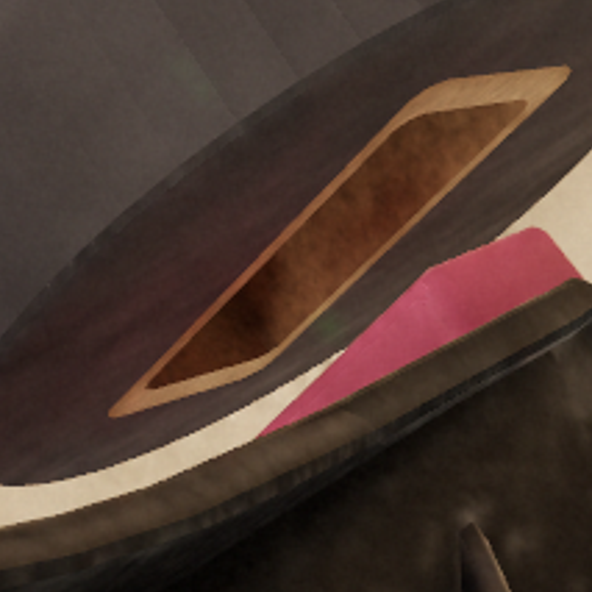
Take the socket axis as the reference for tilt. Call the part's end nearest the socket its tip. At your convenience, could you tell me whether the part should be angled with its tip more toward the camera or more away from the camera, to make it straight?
Away
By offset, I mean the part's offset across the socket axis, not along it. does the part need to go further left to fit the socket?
no
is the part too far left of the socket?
yes
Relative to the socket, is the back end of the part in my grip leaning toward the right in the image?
Yes
